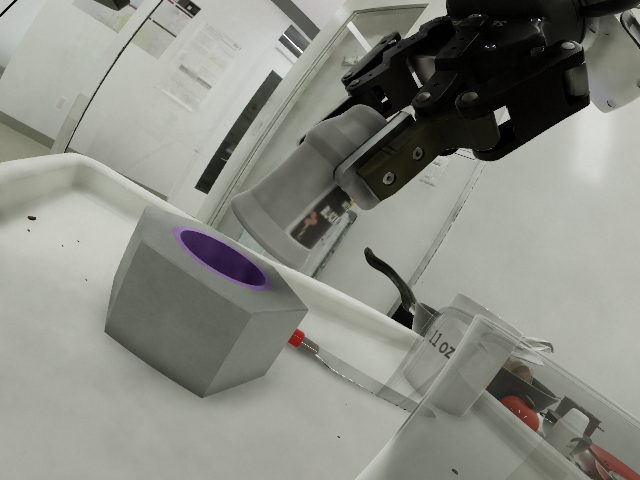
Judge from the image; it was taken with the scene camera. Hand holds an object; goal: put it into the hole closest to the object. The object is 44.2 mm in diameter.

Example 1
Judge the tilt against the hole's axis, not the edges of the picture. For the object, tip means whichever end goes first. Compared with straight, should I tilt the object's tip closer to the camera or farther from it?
Closer to the camera.
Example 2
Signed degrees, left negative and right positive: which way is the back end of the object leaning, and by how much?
+13°
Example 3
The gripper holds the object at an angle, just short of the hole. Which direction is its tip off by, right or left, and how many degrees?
Left, 13 degrees
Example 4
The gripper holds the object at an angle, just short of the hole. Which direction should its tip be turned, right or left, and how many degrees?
Right, 13 degrees
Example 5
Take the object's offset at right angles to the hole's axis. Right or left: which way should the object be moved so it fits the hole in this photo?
left
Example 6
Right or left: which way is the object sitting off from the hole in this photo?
right
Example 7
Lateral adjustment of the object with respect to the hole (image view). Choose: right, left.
Left
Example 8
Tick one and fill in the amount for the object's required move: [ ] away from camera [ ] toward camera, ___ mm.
Away from camera, 3.5 mm
